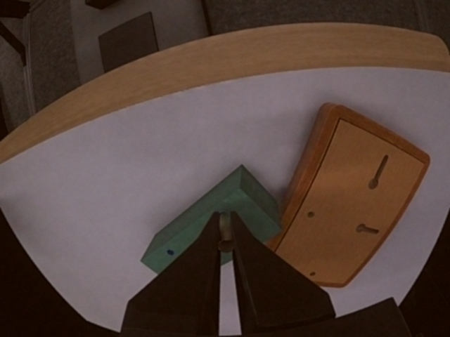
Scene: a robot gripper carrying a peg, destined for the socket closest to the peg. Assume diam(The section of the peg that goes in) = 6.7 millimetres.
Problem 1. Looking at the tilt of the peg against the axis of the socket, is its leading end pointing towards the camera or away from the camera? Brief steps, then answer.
Leading end at [224, 216]
30 mm back along its center line: [225, 236]
If it were straight, that would be at [218, 247]
The difference has a component of 11.1 px towards the camera
At about 1.35 px/mm, that's 11.1 / 1.35 = 8.2 mm
Its tail end leans asin(8.2 / 30) = 16° that way, so its leading end points away from the camera
Final answer: away
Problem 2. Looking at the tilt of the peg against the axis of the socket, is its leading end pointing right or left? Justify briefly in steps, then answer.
Leading end at [224, 216]
30 mm back along its center line: [225, 236]
If it were straight, that would be at [218, 247]
The difference has a component of 5.1 px right
At about 1.9 px/mm, that's 5.1 / 1.9 = 2.7 mm
Its tail end leans asin(2.7 / 30) = 5° that way, so its leading end points left
Final answer: left
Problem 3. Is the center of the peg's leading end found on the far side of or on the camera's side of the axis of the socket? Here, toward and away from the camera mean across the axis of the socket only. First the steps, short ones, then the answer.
Leading end at [224, 216], socket at [223, 216]
Gap along the axis ≈ 1.7 mm
Pushed straight in, it lands at [224, 214]
Its miss has a component of 2.2 px towards the camera
Scale that way ≈ 1.2 px/mm
Offset = 2.2 / 1.2 = 1.8 mm
Final answer: camera's side
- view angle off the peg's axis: 21 degrees
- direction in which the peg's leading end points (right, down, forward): [-0.03, -0.13, 0.99]
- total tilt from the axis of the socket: 17 degrees
